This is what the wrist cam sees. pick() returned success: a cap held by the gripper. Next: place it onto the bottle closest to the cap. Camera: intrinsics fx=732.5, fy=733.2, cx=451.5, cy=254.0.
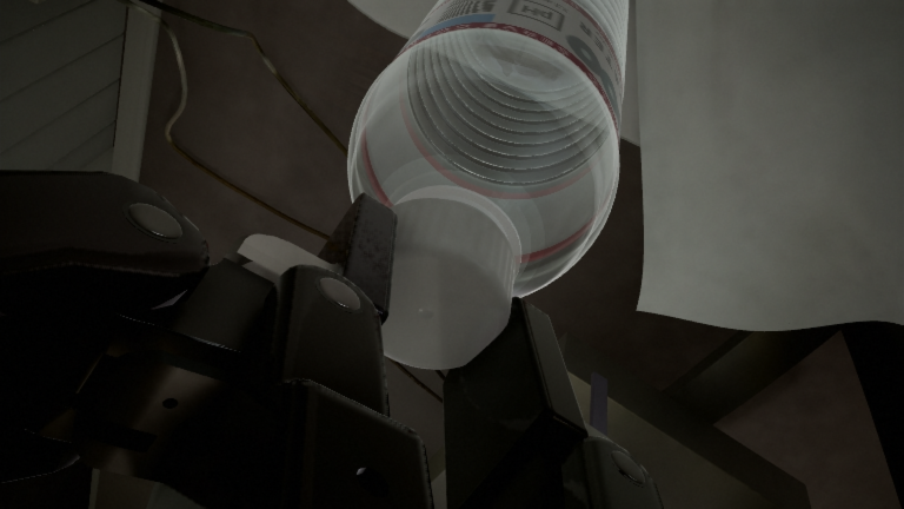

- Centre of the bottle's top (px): [449, 251]
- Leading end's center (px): [436, 265]
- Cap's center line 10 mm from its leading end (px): [428, 301]
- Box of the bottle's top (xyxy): [380, 188, 520, 308]
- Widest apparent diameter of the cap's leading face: 157 px
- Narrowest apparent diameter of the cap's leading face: 124 px
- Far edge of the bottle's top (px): [429, 302]
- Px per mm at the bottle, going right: 5.0
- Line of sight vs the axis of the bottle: 36°
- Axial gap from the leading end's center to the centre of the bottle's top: 17 mm
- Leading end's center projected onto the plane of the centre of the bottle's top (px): [456, 216]
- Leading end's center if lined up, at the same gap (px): [430, 302]
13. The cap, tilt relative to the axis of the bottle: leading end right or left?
Left
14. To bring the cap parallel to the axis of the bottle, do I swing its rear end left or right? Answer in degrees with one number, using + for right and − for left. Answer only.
-5
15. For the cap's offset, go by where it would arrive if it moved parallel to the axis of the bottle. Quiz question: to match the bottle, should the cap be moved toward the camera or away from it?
Away from it
